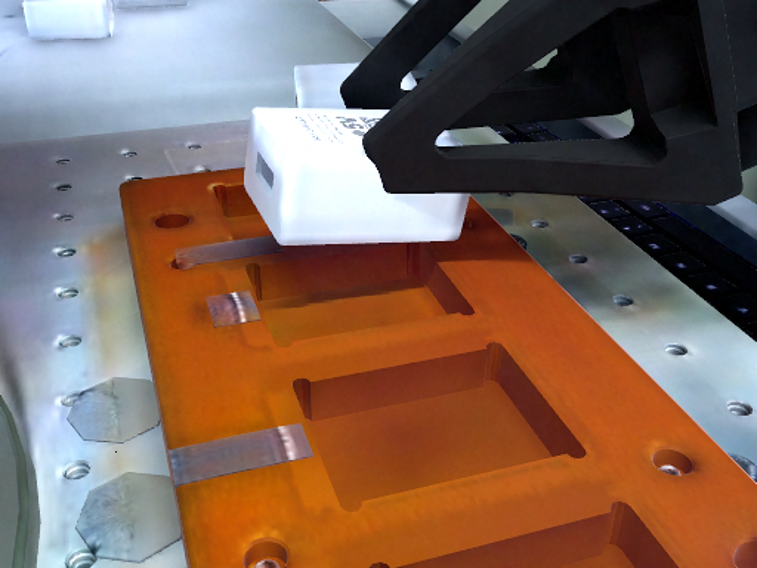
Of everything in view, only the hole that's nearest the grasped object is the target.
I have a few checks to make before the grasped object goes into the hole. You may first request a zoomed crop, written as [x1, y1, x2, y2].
[130, 80, 550, 500]
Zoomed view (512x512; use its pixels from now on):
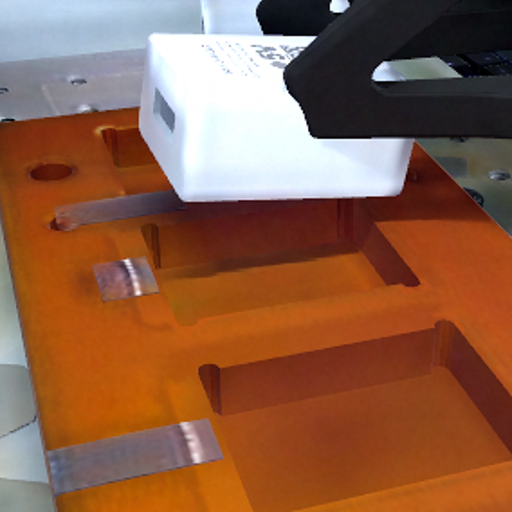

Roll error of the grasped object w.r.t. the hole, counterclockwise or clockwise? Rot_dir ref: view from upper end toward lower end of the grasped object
Counterclockwise

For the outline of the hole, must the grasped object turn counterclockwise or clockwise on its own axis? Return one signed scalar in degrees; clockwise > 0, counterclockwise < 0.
4

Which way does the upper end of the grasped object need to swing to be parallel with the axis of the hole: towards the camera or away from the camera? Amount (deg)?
Towards, 1°

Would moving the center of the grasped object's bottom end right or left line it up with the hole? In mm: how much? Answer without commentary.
Right, 2 mm

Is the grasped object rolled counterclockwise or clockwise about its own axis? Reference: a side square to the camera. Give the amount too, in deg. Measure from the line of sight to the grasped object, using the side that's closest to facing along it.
Counterclockwise, 25°

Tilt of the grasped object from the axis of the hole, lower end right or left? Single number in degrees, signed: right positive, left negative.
-10

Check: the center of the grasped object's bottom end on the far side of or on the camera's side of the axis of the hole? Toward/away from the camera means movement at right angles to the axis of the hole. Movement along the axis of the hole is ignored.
Far side

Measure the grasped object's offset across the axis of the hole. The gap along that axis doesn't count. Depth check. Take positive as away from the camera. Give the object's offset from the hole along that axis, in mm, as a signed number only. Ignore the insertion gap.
+17
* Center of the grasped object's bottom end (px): (265,165)
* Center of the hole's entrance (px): (274,254)
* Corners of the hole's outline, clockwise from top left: (137,225), (352,194), (424,285), (178,328)
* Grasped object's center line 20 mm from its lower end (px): (281,73)

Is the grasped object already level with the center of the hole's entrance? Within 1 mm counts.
No
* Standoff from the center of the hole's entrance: 11 mm
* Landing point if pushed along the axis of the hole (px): (265,213)
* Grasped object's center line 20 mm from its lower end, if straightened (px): (264,73)
